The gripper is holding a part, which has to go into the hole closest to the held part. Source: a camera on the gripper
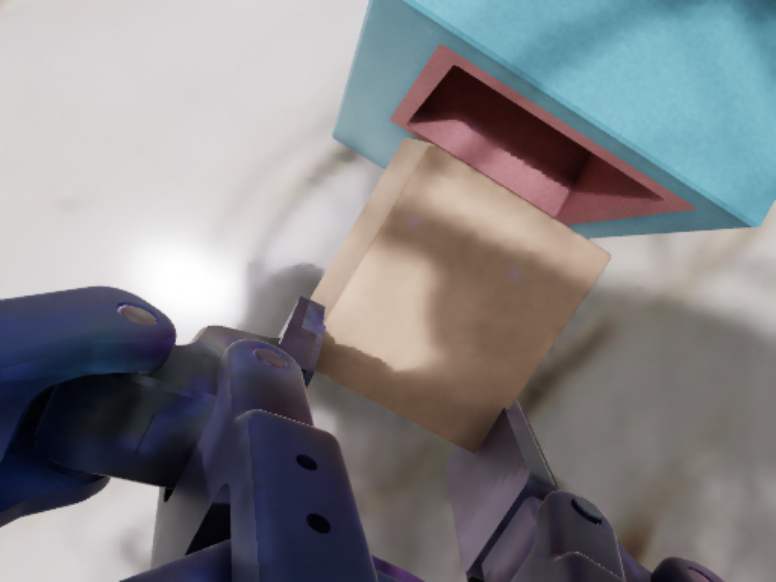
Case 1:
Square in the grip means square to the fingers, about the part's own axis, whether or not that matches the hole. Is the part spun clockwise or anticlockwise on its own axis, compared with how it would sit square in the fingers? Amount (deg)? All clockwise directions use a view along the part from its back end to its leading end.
clockwise, 3°

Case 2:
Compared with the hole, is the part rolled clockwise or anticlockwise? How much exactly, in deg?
clockwise, 3°

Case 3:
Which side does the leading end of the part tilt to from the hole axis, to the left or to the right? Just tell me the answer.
right

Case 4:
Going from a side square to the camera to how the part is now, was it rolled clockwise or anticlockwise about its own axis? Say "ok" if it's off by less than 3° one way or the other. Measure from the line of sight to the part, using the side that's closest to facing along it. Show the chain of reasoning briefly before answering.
Across its leading end, its midline runs from [416, 138] to [572, 234]
Square to the camera, that would run from [416, 139] to [577, 237]
So it's rolled about 14° clockwise
Answer: clockwise

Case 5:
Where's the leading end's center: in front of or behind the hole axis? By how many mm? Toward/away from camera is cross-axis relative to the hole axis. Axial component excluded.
behind, 10.5 mm

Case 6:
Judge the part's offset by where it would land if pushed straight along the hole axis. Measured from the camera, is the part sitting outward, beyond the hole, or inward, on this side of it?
Outward

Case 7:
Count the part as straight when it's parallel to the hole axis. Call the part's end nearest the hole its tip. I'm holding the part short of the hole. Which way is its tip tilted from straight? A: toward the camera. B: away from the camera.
A

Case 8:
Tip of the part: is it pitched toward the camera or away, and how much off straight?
Toward, 12°

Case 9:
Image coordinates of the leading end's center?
[496, 187]

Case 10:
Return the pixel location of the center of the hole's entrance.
[514, 156]

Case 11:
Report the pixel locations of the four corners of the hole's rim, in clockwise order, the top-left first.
[454, 63], [666, 199], [555, 217], [405, 124]

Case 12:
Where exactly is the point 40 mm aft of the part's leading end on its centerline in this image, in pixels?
[402, 338]

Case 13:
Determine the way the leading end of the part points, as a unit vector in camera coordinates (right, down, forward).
[0.51, -0.84, -0.18]

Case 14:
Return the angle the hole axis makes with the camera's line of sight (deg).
74°

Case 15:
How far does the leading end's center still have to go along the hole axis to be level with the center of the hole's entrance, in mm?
5.0 mm

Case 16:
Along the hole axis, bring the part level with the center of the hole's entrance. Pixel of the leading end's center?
[507, 168]

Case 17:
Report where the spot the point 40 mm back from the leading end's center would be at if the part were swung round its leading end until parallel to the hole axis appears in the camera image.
[406, 345]

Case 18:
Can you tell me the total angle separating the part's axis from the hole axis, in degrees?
12°
